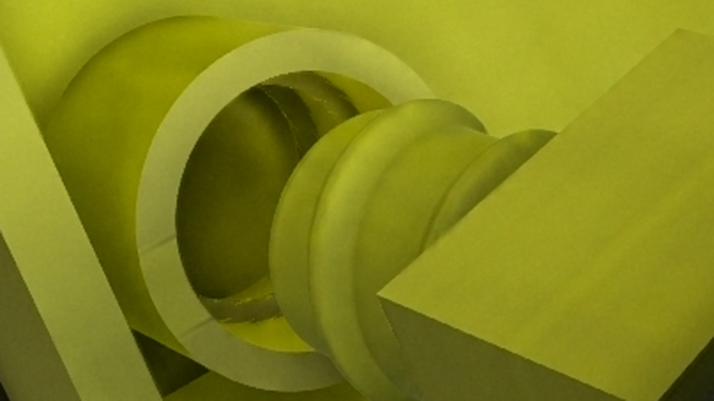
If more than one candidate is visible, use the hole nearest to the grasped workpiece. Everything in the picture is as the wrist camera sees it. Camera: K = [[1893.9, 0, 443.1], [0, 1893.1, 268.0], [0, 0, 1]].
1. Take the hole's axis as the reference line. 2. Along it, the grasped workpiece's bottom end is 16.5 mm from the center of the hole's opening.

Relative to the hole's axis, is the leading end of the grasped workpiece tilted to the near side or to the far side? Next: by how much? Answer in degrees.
near side, 13°
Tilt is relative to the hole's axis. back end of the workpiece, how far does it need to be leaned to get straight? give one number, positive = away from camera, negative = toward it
-13°
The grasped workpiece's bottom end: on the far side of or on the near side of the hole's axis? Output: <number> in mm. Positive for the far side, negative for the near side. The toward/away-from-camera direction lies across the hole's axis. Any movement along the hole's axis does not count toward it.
-2.8
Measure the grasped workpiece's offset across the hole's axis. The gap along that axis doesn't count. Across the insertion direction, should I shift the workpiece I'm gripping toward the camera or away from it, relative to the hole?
I should shift it away from the camera.
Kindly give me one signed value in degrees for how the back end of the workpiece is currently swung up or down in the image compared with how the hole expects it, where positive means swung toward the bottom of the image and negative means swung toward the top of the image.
+3°
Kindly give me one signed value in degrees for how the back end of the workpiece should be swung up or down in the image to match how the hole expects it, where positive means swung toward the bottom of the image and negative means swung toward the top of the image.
-3°
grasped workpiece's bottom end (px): (369, 233)
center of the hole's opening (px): (308, 212)
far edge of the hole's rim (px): (425, 249)
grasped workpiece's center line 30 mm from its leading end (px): (648, 341)
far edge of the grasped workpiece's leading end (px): (458, 259)
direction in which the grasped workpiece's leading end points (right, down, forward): [-0.66, -0.26, 0.71]
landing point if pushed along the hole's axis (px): (280, 205)
